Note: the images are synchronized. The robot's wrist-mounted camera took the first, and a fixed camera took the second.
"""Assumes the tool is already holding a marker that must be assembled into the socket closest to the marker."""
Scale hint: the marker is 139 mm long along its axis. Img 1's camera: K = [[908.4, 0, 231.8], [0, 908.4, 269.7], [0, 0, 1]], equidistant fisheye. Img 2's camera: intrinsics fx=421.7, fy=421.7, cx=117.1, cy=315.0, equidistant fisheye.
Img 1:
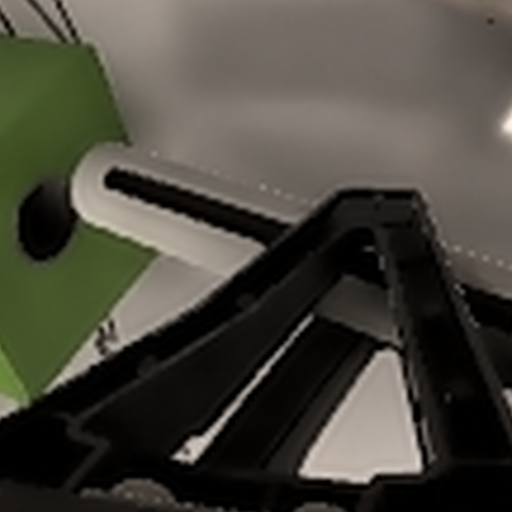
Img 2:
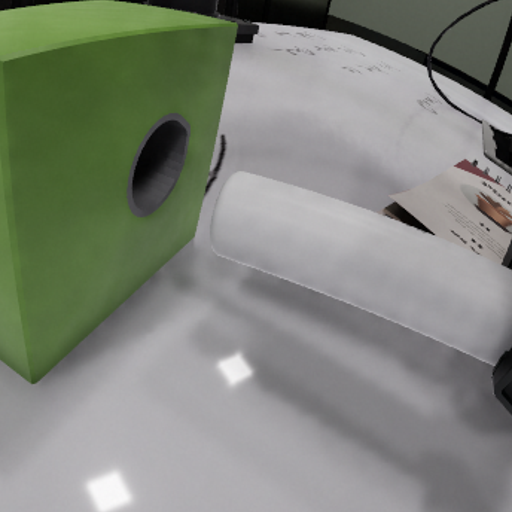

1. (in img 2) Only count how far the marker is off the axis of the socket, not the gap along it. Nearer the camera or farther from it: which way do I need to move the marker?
Nearer the camera.
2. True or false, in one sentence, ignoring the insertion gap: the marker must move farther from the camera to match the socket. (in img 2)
False, it must not move farther from the camera.
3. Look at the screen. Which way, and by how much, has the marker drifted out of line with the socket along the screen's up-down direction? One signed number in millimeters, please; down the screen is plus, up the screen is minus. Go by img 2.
+3.4 mm
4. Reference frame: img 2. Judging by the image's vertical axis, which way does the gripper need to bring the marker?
Up
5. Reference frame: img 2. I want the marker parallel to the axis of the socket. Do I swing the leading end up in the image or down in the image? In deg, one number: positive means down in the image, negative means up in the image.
-8
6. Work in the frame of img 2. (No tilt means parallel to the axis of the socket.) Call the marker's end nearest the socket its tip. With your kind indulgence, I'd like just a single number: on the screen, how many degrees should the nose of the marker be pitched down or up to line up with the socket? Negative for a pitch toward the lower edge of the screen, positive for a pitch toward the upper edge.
+8°
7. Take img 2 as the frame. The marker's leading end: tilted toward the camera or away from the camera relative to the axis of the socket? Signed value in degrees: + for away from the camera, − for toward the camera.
2
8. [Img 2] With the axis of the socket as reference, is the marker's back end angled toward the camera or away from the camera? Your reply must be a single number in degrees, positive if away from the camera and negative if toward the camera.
-2
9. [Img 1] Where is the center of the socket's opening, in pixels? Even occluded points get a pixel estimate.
(47, 220)
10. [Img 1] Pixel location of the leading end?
(100, 181)
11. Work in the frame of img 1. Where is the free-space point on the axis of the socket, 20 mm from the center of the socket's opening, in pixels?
(119, 240)
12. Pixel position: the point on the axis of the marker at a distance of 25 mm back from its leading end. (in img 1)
(188, 212)
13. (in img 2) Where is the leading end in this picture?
(224, 211)
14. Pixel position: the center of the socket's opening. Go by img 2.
(161, 164)
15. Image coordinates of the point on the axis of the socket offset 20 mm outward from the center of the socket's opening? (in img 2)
(263, 208)
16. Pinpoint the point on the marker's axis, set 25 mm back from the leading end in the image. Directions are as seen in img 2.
(349, 253)
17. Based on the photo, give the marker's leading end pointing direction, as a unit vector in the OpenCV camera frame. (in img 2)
[-0.83, -0.36, 0.44]
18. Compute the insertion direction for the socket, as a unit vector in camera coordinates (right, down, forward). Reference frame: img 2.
[-0.80, -0.48, 0.36]
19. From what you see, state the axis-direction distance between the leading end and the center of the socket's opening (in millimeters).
11.5
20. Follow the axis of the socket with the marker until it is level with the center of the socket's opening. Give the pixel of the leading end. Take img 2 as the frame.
(173, 188)
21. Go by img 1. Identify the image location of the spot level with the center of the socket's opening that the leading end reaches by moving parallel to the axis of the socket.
(59, 172)
